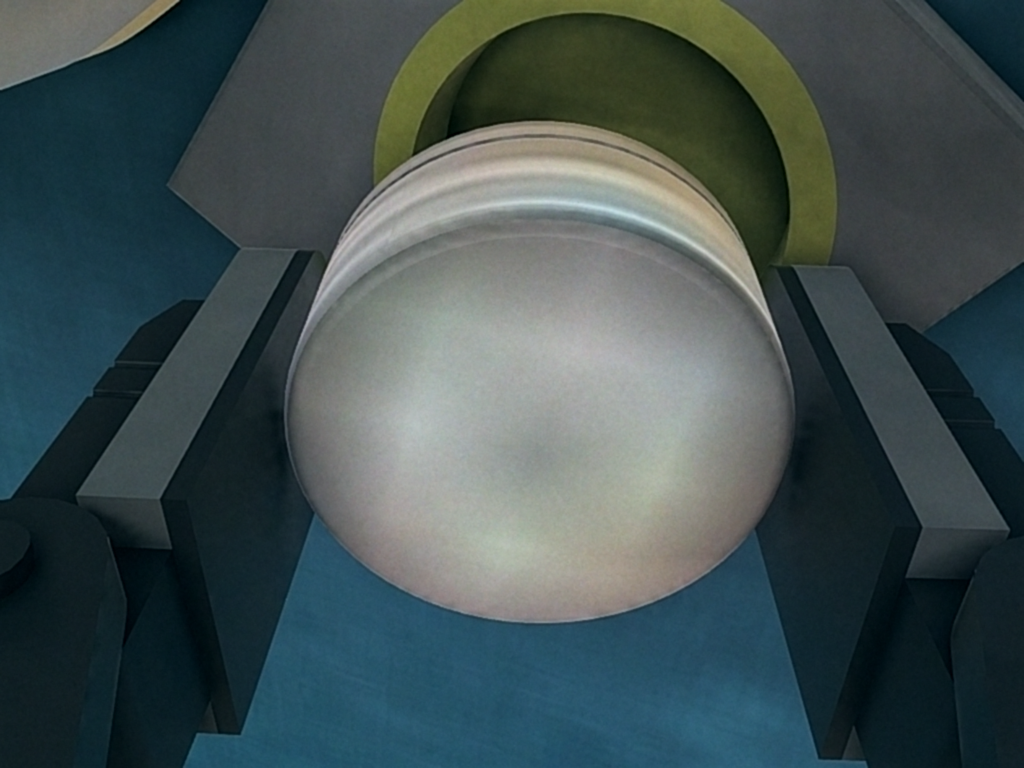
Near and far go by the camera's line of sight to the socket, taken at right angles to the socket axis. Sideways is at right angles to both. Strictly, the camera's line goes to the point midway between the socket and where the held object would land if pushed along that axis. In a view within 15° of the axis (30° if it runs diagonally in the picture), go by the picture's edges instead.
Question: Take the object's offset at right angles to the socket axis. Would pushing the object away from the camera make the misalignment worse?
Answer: Yes

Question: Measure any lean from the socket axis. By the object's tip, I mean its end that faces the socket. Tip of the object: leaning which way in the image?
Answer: Left
